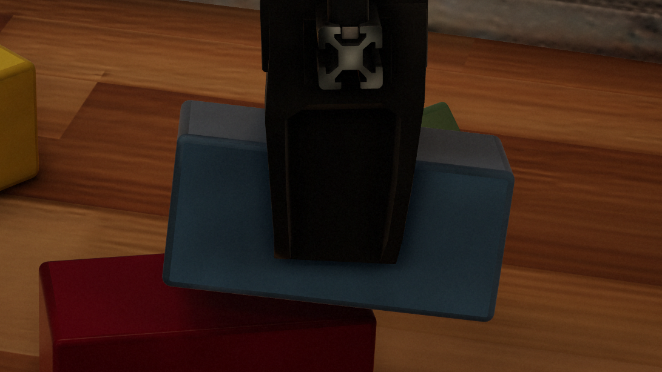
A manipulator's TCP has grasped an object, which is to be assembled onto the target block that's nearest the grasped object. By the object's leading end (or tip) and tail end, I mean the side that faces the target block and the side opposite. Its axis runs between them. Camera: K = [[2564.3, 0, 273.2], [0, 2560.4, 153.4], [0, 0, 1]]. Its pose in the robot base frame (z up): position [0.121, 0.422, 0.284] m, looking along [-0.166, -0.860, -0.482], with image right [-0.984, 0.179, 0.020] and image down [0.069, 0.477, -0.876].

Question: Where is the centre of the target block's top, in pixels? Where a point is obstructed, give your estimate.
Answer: (205, 287)
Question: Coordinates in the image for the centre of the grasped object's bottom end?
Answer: (325, 282)
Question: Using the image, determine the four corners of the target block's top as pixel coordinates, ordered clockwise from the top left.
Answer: (37, 259), (346, 236), (378, 317), (52, 342)
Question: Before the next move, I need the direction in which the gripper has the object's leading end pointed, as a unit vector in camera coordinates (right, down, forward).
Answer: [-0.12, 0.96, 0.25]
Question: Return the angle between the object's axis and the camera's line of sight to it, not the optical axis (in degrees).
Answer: 73°
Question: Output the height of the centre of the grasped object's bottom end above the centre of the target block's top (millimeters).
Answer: 8.8 mm
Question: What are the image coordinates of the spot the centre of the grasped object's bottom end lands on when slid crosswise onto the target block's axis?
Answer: (205, 247)
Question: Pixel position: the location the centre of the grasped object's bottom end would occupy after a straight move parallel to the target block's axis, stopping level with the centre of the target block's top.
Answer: (324, 323)
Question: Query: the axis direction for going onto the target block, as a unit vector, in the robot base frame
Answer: [0.00, 0.00, -1.00]
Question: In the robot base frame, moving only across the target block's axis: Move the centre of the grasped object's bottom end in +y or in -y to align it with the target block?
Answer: -y
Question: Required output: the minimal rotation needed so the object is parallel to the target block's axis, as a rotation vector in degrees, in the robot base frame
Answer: [-13, 8, 0]
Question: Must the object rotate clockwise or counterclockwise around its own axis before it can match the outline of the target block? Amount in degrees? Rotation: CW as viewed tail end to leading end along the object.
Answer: Counterclockwise, 11°
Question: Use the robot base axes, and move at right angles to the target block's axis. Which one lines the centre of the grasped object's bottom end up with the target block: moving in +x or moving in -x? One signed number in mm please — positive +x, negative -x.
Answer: 19.7
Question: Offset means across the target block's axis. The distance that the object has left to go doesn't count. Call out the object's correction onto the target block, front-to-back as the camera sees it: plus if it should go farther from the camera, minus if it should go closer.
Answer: +11.6 mm
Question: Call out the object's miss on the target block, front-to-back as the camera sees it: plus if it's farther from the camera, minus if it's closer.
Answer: -11.6 mm
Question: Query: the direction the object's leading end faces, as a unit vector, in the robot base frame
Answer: [0.14, 0.22, -0.97]
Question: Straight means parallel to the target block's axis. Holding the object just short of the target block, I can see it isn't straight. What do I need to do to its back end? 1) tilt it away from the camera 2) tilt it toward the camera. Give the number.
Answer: 2
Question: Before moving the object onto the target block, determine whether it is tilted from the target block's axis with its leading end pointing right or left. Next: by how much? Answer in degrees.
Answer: Left, 6°
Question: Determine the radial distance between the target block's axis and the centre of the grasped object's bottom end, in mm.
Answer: 25.1 mm
